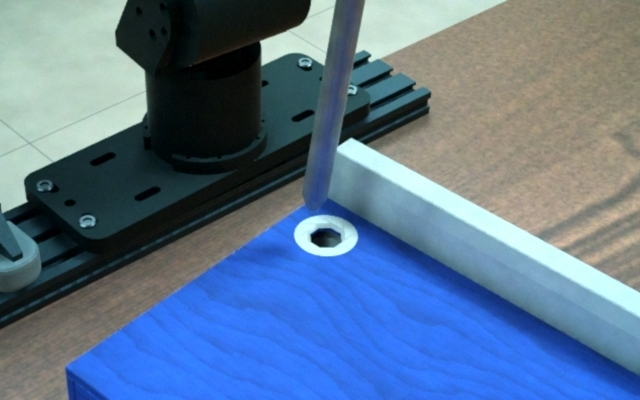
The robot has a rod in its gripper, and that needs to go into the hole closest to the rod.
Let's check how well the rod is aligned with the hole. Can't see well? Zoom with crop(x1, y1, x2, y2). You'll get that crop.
crop(210, 120, 380, 290)
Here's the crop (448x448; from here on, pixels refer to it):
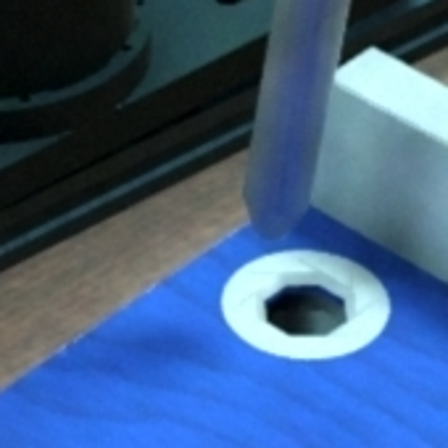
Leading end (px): [270, 233]
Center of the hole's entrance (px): [305, 303]
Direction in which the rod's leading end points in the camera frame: [-0.15, 0.80, 0.58]
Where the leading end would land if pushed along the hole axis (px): [266, 319]
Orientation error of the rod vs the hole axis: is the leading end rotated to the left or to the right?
Left
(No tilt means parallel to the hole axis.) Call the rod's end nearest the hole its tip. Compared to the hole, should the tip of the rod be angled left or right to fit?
Right.
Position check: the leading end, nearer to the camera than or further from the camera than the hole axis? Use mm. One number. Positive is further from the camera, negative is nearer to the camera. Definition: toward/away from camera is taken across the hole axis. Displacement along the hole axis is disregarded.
-2.9
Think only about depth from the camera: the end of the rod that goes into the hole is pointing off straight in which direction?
Toward the camera
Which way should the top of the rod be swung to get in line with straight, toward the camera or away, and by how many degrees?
Toward the camera, 3°
